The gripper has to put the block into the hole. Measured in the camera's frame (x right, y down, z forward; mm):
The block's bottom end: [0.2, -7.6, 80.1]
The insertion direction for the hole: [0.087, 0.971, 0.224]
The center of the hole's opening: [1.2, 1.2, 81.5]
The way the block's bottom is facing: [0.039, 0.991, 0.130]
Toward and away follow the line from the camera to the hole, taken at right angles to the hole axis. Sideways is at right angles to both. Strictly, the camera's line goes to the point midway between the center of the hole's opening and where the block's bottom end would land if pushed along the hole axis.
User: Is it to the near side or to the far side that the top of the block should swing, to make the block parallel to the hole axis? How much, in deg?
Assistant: 5.5 deg to the near side

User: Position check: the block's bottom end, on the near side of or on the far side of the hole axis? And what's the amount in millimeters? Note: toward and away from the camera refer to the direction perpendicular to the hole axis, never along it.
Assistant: 0.6 mm to the far side

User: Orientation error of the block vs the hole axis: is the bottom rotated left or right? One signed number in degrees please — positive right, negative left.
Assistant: -2.8
